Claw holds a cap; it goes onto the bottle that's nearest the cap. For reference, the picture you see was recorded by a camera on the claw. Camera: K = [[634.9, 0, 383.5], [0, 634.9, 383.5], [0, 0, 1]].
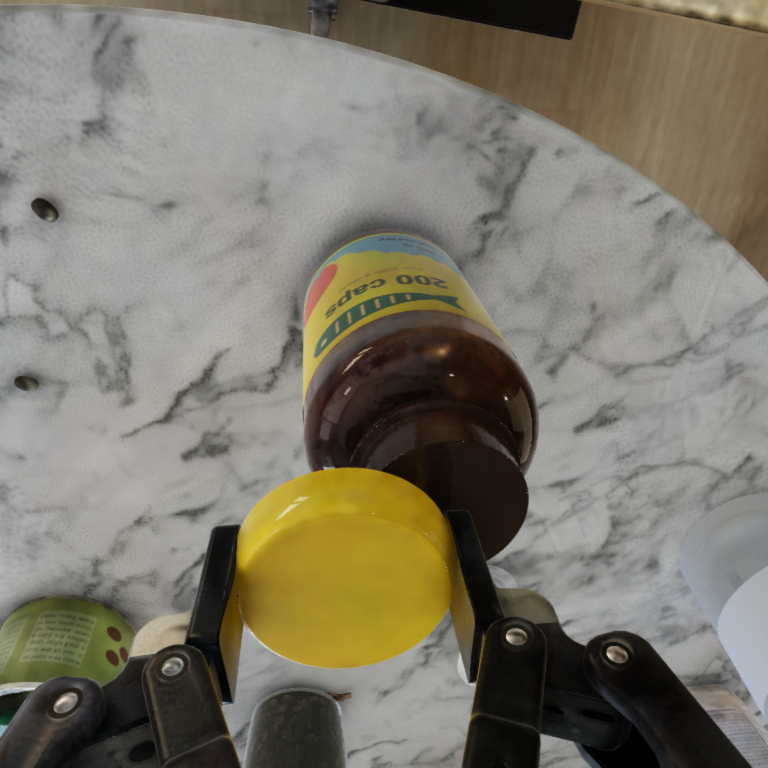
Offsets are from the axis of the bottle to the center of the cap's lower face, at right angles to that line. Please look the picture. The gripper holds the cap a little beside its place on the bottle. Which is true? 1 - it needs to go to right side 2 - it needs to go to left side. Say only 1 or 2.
1
